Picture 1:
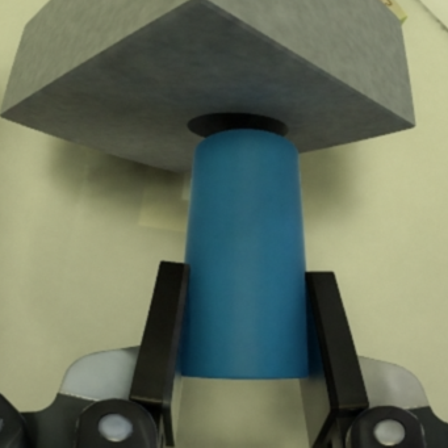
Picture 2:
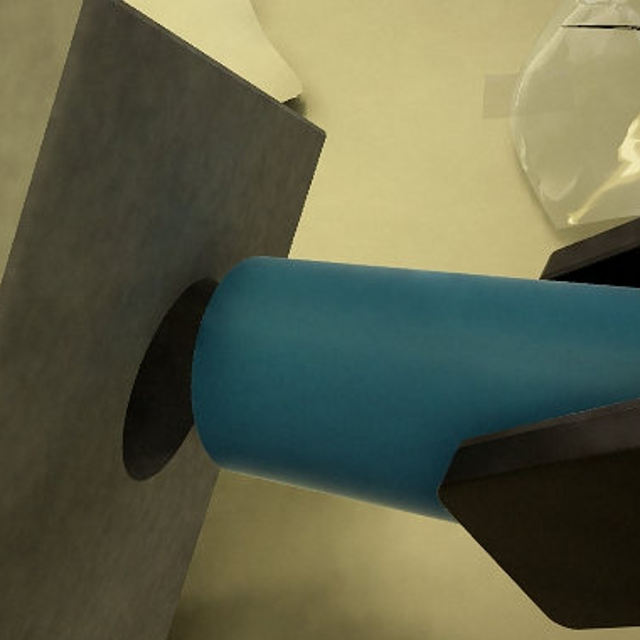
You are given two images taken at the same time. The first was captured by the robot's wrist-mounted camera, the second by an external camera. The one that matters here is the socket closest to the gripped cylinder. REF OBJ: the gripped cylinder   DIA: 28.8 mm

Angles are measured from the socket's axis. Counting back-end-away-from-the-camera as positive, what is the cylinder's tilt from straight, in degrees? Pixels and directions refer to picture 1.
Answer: -16 degrees
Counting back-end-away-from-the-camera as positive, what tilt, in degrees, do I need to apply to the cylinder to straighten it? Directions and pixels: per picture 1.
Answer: 16 degrees
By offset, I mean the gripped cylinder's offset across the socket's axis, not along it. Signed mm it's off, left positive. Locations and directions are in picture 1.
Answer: -2.7 mm
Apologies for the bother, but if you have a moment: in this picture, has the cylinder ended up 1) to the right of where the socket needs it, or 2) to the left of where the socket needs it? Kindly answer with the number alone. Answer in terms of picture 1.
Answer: 1
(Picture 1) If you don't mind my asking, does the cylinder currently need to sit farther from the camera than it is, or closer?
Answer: farther
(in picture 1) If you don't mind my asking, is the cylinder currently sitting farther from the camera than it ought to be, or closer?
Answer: closer
